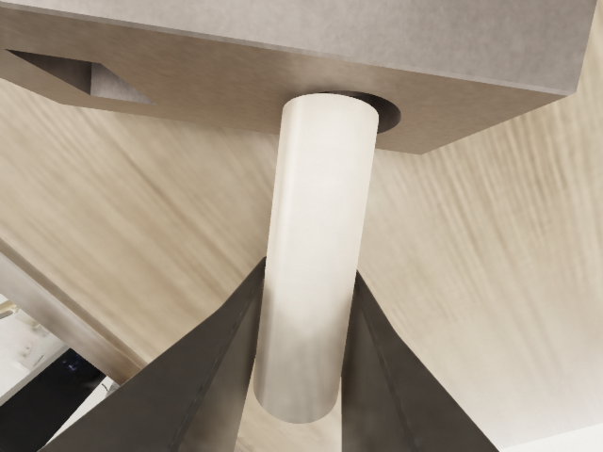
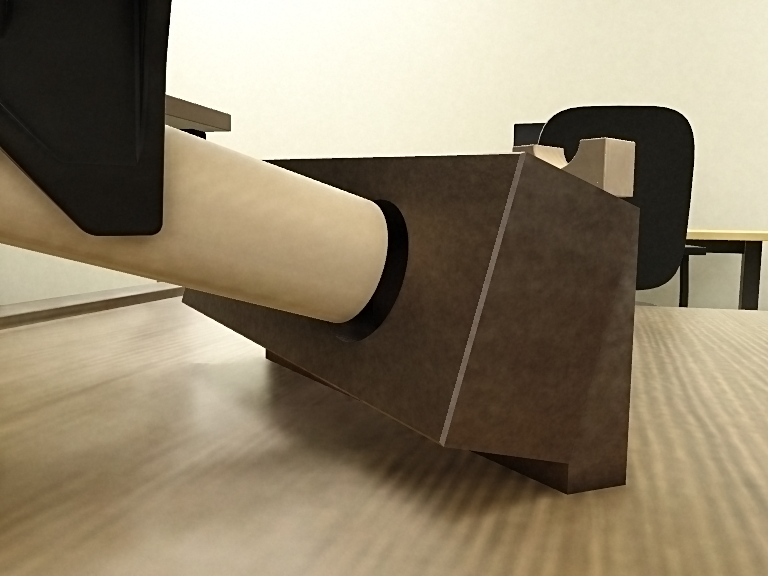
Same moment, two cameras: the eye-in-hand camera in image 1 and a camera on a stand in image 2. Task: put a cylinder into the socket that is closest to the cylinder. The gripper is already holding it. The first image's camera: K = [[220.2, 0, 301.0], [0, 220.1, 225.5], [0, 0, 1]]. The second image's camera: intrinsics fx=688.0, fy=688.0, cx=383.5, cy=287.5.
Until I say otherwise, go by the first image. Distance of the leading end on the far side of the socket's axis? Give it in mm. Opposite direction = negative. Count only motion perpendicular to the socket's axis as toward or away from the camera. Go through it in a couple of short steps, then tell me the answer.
The first image: leading end at (329, 117), socket at (344, 118)
The second image: leading end at (349, 261), socket at (362, 270)
Let g be the gap along the axis, d the offset away from the first image's camera, and s the offset to the right in the first image
s ≈ -4.7 mm
In the first image it looks 0.1 mm out along the axis: 0.93 g + 0.37 d + 0.01 s = 0.1
In the second image it looks -1.1 mm across the axis (down is positive): 0.99 d - 0.16 s = -1.1
Solving: g = 0.9 mm, d = -1.9 mm
Final answer: -1.9
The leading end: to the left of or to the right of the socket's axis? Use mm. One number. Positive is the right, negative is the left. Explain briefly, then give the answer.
Leading end at (329, 117), socket at (344, 118)
Gap along the axis ≈ 0.9 mm
Pushed straight in, it lands at (330, 114)
Its miss has a component of 15.2 px to the left
Scale that way ≈ 3.22 px/mm
Offset = 15.2 / 3.22 = 4.7 mm
Final answer: -4.7
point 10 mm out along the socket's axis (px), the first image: (340, 150)
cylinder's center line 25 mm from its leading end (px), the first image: (319, 198)
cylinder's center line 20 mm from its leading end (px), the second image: (272, 237)
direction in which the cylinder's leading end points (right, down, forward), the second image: [0.79, 0.23, 0.56]
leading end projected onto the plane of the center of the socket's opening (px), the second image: (352, 262)
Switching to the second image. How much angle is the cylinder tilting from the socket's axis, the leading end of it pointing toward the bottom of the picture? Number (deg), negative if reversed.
0
